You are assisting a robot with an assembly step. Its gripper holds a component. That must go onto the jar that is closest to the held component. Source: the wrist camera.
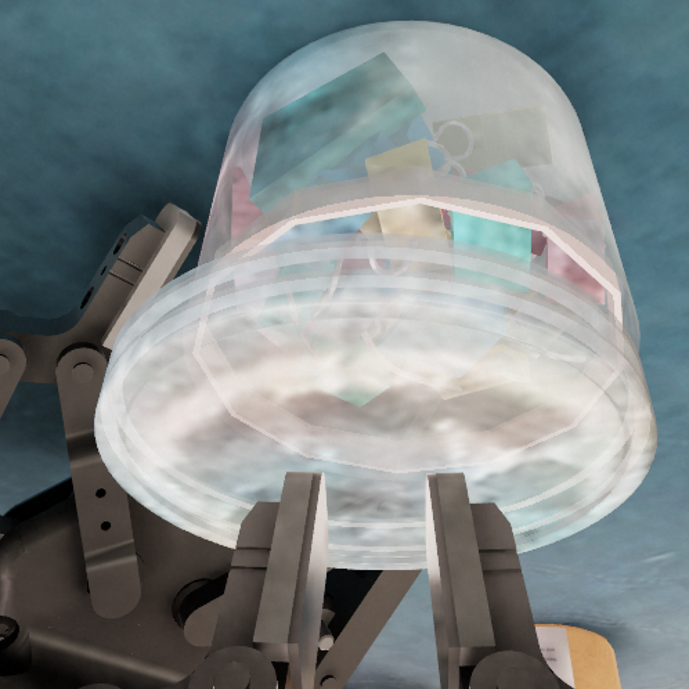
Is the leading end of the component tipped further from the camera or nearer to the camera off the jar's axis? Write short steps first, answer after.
Leading end at [372, 408]
10 mm back along its center line: [371, 455]
If it were straight, that would be at [371, 453]
The difference has a component of 2.0 px further from the camera
At about 2.9 px/mm, that's 2.0 / 2.9 = 0.7 mm
Its tail end leans asin(0.7 / 10) = 4° that way, so its leading end points nearer to the camera
So: Nearer

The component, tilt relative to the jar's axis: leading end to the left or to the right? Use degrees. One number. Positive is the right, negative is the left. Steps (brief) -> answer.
Leading end at [372, 408]
10 mm back along its center line: [371, 455]
If it were straight, that would be at [371, 453]
The difference has a component of 0.1 px to the right
At about 5.36 px/mm, that's 0.1 / 5.36 = 0.0 mm
Its tail end leans asin(0.0 / 10) = 0° that way
So: 0

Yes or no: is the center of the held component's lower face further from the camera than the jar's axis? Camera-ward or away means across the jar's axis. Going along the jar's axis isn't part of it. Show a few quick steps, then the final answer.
Leading end at [372, 408], jar at [410, 358]
Gap along the axis ≈ 17.9 mm
Pushed straight on, it lands at [373, 336]
Its miss has a component of 21.5 px nearer to the camera
Scale that way ≈ 2.94 px/mm
Offset = 21.5 / 2.94 = 7.3 mm
So: No
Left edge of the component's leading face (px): [117, 406]
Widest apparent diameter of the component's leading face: 534 px
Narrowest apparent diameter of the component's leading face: 285 px
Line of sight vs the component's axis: 60 degrees
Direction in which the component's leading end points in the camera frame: [0.03, -0.72, 0.69]
